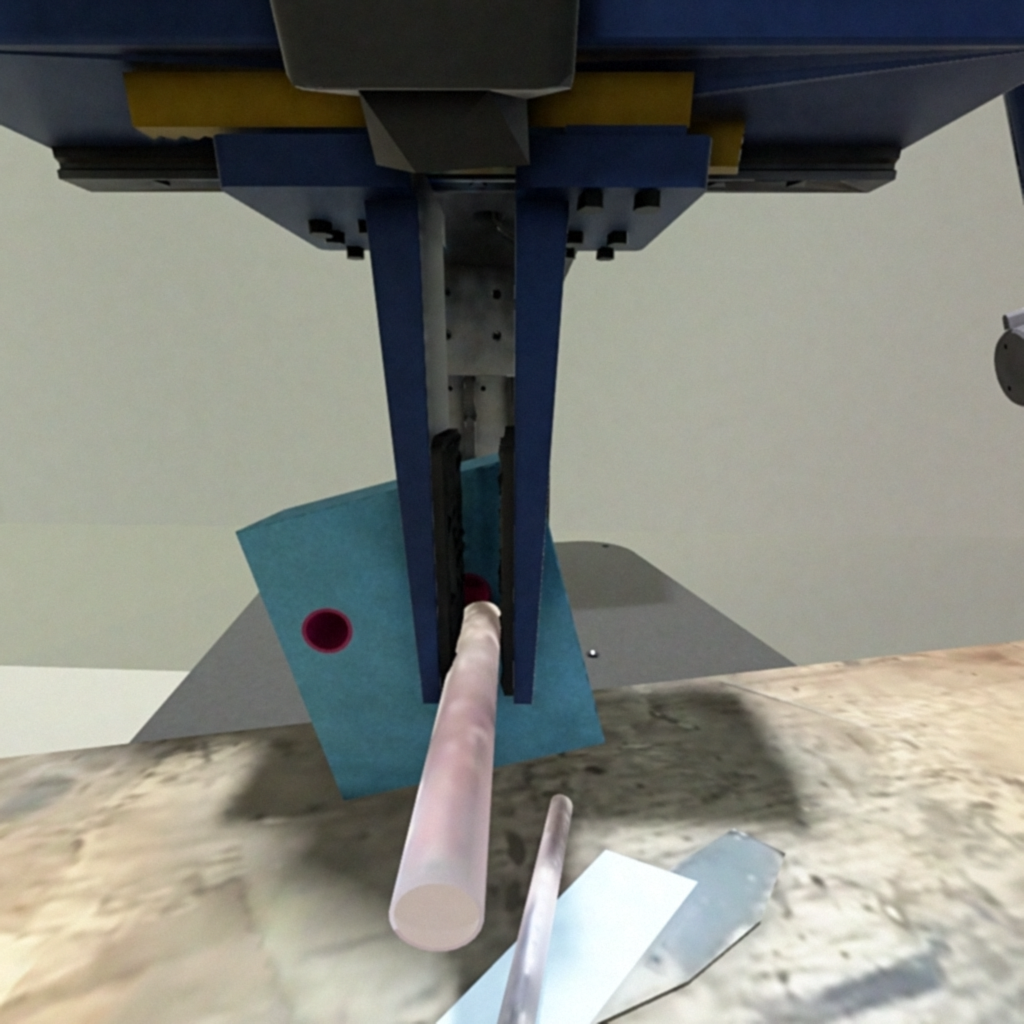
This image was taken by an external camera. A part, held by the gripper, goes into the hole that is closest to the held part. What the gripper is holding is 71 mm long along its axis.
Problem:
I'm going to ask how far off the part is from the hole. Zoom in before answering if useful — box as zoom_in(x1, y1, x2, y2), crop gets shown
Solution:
zoom_in(390, 560, 580, 750)
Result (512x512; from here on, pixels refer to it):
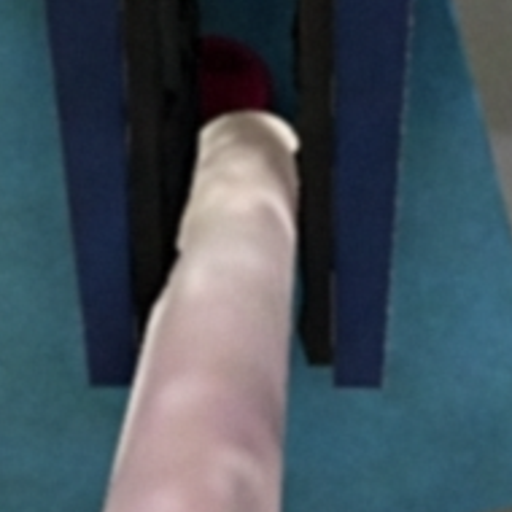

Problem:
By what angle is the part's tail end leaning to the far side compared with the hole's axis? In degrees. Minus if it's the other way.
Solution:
1

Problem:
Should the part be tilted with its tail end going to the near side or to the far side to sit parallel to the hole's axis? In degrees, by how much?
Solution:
1° to the near side

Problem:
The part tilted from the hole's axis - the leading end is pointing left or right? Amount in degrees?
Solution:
1° left

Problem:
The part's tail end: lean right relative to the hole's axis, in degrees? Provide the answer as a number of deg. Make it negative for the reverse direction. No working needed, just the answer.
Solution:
1

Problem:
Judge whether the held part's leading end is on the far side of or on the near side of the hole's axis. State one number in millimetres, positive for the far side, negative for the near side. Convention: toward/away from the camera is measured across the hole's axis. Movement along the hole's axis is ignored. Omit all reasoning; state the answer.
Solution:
2.6

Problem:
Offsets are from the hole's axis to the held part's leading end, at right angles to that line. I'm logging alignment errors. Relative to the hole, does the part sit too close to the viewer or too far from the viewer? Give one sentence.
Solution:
It sits too far from the viewer.

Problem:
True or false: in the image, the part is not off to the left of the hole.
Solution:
True

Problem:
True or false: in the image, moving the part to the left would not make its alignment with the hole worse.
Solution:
True
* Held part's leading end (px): (244, 157)
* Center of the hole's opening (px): (204, 97)
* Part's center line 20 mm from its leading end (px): (227, 273)
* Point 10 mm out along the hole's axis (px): (193, 140)
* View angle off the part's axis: 27°
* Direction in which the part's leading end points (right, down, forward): [0.01, -0.24, 0.97]
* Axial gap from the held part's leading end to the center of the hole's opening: 5.8 mm
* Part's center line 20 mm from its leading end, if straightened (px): (226, 269)
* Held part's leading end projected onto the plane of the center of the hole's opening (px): (249, 132)
